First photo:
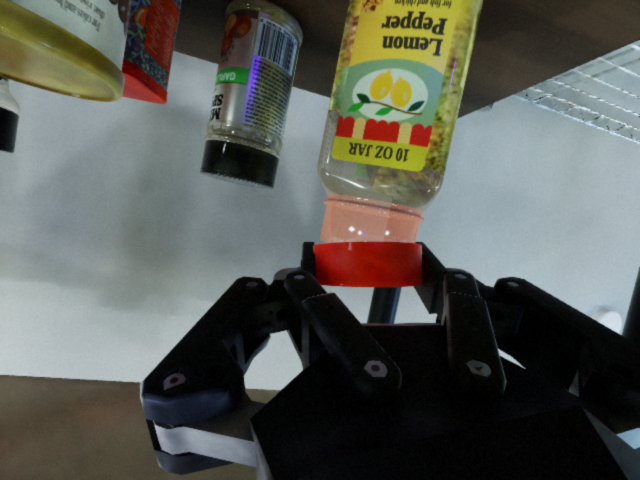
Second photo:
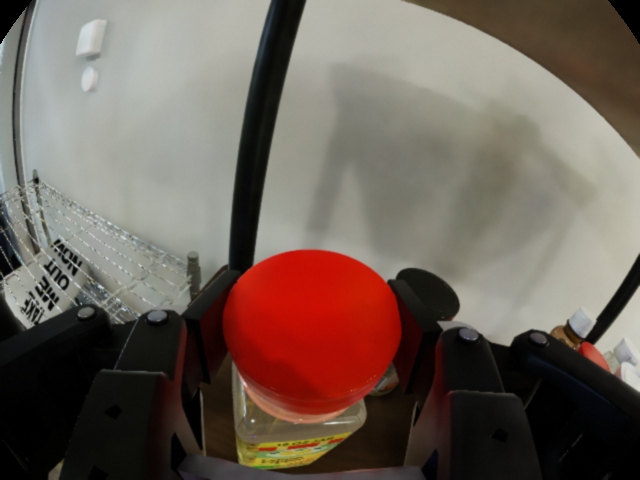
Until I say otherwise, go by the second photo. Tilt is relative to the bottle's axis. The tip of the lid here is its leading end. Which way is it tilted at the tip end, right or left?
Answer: right
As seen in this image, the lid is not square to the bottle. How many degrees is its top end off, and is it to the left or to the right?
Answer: 8 degrees, to the left
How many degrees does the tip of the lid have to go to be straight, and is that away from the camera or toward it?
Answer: 11°, toward the camera
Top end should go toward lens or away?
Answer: away
